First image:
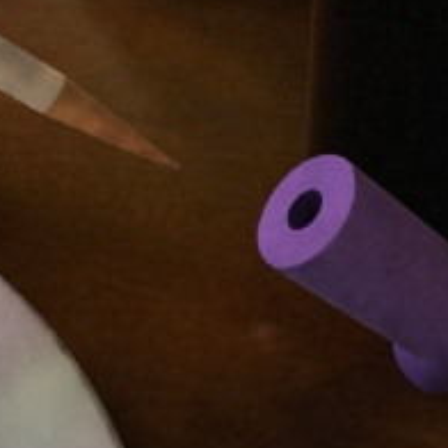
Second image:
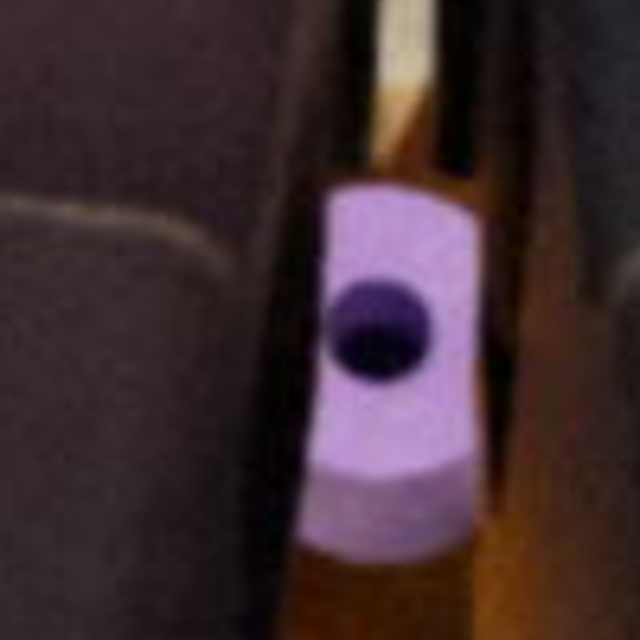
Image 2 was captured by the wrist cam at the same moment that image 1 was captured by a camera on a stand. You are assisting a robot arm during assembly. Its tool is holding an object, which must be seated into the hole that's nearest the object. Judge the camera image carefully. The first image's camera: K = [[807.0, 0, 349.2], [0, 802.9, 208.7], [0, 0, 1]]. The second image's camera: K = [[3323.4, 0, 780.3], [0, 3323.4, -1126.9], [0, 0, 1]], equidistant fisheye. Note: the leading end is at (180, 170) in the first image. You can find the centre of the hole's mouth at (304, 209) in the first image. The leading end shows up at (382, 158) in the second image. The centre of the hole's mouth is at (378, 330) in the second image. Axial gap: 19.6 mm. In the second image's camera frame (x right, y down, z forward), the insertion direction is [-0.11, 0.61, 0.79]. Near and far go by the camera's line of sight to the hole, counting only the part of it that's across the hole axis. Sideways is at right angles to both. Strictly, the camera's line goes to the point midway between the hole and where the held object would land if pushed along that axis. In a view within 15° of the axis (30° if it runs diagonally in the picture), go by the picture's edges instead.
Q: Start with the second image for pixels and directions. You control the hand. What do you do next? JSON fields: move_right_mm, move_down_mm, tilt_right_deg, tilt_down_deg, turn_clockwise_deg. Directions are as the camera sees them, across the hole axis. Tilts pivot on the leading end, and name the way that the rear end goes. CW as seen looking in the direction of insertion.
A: {"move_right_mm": 0.0, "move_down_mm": 6.8, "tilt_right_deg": -1, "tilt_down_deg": 4, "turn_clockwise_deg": 0}
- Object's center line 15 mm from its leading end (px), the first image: (90, 116)
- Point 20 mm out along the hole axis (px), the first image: (211, 142)
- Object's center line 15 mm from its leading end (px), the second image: (389, 74)
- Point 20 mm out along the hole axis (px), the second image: (377, 262)
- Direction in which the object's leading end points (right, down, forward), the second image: [-0.13, 0.66, 0.74]
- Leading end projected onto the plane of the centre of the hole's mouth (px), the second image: (382, 233)
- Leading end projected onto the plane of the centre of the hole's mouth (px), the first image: (272, 232)
